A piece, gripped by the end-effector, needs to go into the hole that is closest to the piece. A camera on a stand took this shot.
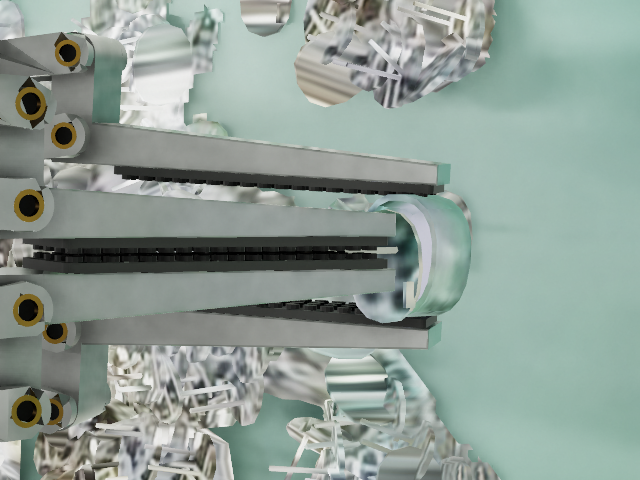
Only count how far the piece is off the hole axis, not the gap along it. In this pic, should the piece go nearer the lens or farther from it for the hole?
Farther
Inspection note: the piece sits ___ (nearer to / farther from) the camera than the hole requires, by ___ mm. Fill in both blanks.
Nearer to, 8.5 mm
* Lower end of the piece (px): (387, 266)
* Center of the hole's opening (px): (395, 255)
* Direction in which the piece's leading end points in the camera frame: [0.69, -0.02, 0.72]
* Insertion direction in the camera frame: [0.68, -0.01, 0.73]
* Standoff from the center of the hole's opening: 12.5 mm
